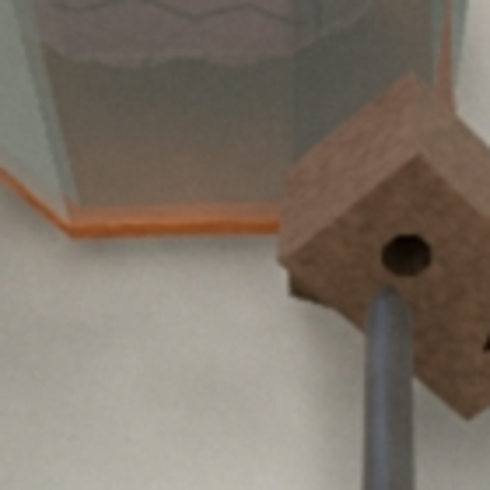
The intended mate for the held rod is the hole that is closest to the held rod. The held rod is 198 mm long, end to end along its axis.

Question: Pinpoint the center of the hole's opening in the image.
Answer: [407, 255]
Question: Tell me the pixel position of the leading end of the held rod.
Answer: [388, 290]
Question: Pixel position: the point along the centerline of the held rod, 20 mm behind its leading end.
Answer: [388, 375]
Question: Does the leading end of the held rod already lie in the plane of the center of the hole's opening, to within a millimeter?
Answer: no
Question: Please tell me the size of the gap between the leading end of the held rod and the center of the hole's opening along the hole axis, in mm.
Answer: 6.4
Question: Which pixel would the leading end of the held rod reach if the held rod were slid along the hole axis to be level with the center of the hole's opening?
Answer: [387, 266]
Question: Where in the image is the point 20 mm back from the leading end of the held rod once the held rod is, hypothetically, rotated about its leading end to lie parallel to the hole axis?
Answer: [391, 376]
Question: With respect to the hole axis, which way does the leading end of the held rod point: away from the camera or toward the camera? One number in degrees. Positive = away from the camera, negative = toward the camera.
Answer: 0
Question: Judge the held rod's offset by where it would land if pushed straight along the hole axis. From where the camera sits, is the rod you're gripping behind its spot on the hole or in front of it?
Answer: Behind
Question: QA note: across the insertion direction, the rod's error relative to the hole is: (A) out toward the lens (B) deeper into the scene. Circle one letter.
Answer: B
